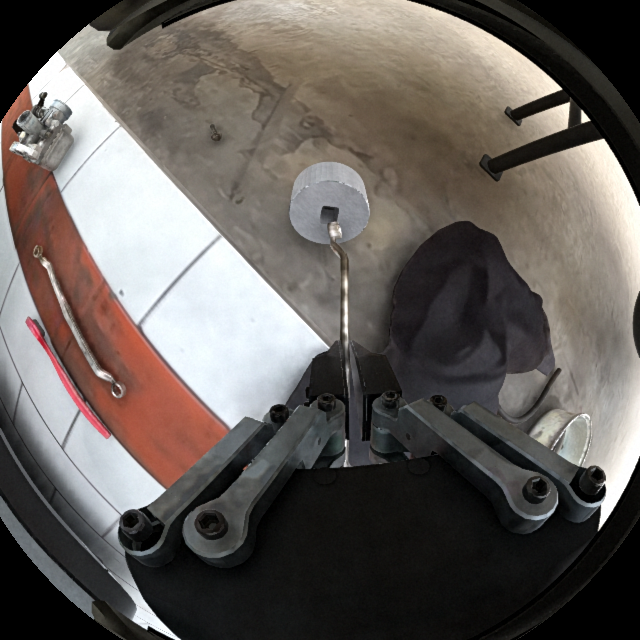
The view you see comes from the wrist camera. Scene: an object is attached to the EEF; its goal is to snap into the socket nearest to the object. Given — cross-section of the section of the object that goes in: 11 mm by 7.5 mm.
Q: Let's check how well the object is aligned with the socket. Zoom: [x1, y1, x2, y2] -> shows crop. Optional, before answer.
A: [290, 180, 390, 280]
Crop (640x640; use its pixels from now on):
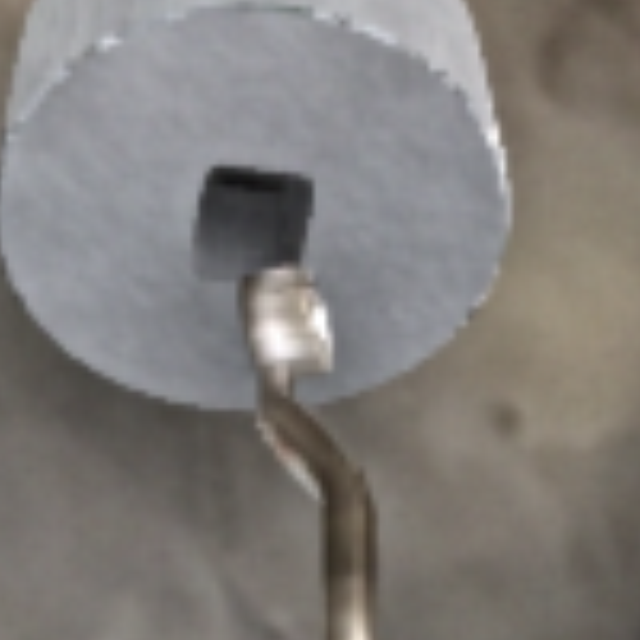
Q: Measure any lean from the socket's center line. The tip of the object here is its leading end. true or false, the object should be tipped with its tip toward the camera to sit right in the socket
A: false
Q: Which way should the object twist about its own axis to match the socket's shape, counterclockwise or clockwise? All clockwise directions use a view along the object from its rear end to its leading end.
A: clockwise
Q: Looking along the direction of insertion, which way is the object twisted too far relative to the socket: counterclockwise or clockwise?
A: counterclockwise
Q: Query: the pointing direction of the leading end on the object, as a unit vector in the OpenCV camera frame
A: [0.01, -0.97, 0.25]
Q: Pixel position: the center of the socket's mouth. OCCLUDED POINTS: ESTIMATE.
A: (251, 228)
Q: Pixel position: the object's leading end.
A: (281, 278)
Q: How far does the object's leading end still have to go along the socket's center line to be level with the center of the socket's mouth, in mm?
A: 8.7 mm
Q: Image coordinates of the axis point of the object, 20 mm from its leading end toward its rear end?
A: (284, 451)
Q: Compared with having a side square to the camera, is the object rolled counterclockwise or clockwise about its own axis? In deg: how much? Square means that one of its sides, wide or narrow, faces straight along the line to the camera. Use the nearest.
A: 13° counterclockwise
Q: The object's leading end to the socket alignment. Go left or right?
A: left
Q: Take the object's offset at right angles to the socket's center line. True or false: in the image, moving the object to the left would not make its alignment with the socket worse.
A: True
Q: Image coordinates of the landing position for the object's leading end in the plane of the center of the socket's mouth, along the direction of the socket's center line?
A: (279, 226)
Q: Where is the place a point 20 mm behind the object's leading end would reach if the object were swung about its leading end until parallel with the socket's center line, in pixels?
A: (284, 414)
